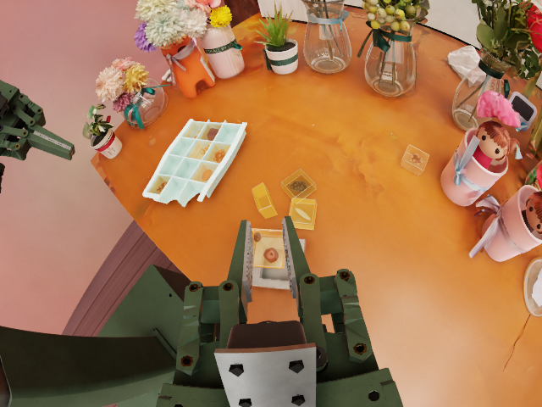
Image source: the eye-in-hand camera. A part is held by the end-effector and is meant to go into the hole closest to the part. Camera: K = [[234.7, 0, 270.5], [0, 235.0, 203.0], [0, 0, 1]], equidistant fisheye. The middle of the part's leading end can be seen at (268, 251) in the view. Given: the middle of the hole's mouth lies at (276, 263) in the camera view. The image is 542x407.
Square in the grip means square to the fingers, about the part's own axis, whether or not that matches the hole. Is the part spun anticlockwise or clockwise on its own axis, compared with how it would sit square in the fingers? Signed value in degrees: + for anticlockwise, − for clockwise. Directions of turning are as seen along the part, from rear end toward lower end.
-9
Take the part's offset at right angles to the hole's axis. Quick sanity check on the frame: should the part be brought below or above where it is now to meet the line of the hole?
Below
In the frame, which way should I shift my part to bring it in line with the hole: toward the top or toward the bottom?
bottom
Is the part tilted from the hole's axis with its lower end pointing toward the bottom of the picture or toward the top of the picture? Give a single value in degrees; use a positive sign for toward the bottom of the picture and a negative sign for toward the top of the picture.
-2
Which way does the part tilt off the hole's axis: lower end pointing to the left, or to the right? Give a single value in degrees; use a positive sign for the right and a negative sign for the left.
-9
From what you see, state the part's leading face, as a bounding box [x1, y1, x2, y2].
[250, 233, 285, 269]
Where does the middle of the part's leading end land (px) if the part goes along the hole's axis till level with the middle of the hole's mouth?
(275, 259)
